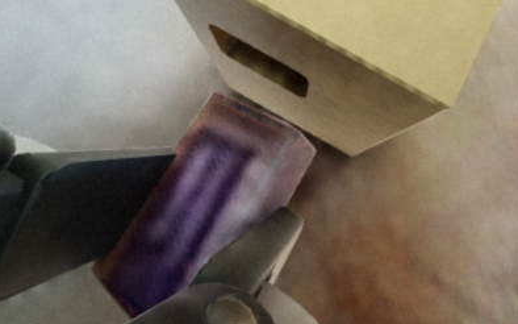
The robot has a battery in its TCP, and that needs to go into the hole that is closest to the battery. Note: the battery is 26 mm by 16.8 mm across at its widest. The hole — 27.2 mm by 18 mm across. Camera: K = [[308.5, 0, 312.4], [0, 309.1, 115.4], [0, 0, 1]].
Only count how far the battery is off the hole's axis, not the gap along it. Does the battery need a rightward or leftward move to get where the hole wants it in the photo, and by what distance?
Leftward, 8.5 mm

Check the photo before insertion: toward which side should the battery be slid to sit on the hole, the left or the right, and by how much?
The left, 8.5 mm

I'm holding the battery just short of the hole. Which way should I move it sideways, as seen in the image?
Left.
